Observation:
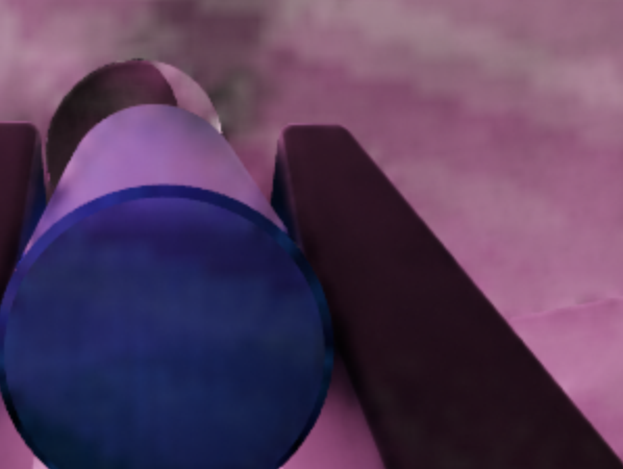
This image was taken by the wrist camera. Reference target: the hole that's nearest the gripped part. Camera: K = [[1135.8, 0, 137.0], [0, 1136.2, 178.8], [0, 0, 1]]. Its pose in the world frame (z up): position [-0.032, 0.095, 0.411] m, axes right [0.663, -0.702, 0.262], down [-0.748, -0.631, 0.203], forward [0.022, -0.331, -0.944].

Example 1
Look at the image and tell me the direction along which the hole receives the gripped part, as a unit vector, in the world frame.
[0.00, 0.00, -1.00]

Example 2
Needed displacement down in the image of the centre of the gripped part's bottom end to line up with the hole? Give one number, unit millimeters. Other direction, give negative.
-2.6

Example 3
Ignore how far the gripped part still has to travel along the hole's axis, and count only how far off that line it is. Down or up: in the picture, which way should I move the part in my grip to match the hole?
up

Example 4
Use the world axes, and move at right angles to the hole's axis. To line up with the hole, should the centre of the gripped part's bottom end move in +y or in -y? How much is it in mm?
+y, 1.7 mm

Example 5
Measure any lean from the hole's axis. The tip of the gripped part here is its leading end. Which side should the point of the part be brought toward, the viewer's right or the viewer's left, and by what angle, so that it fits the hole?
The viewer's left, 15°

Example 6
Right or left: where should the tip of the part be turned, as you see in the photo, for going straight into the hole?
left

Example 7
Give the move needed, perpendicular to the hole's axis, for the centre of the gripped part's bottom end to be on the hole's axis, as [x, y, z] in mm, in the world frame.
[2.0, 1.7, 0.0]

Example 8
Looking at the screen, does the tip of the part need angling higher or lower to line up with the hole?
Higher

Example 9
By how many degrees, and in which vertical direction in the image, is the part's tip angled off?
4° down
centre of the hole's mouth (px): (136, 151)
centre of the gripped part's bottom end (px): (154, 192)
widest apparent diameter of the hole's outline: 182 px
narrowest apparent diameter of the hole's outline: 170 px
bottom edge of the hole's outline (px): (136, 239)
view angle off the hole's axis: 18 degrees
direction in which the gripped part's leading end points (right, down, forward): [0.00, -0.14, 0.99]
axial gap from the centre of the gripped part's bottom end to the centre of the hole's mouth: 6.8 mm
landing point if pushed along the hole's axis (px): (134, 177)
